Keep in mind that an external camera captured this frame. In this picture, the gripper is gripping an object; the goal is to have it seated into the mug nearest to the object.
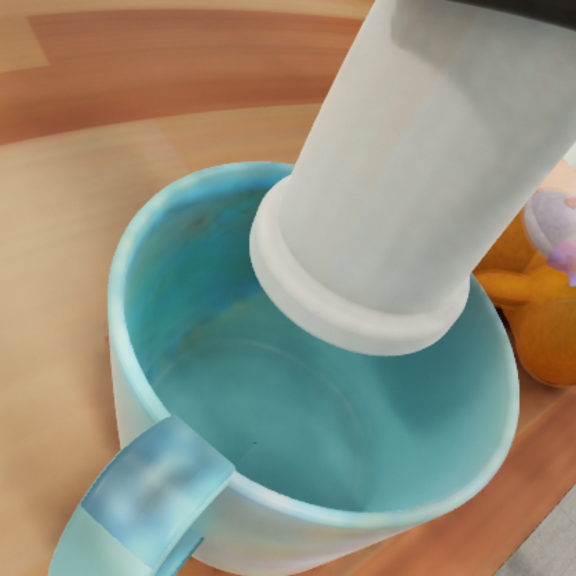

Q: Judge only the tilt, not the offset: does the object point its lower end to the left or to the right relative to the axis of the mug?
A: right
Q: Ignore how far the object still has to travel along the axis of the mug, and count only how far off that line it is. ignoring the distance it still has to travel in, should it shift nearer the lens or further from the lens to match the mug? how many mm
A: nearer the lens, 5 mm
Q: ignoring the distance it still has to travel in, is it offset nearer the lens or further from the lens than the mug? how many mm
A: further from the lens, 5 mm
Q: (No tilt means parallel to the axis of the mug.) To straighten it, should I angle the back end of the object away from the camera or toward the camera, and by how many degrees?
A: Away from the camera, 3 degrees
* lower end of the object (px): (356, 266)
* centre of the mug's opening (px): (337, 309)
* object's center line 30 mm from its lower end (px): (470, 81)
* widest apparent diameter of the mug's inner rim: 418 px
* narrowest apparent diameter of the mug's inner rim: 299 px
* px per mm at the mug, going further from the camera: 5.3
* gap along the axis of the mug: 0.4 cm
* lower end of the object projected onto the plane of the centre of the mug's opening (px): (344, 283)
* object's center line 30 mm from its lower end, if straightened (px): (485, 86)
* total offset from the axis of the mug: 0.5 cm
